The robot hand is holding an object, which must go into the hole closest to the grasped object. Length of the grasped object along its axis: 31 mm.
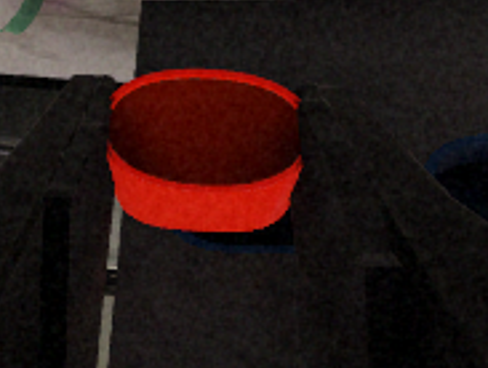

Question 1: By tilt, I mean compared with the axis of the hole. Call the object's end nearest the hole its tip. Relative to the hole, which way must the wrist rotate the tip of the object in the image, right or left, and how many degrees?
Right, 10.1 degrees
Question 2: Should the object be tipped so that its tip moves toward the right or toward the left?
Its tip should move toward the right.
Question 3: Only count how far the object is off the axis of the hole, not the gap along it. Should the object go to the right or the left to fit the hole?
It should go to the right.
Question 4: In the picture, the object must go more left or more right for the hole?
More right
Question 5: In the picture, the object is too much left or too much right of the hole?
Too much left
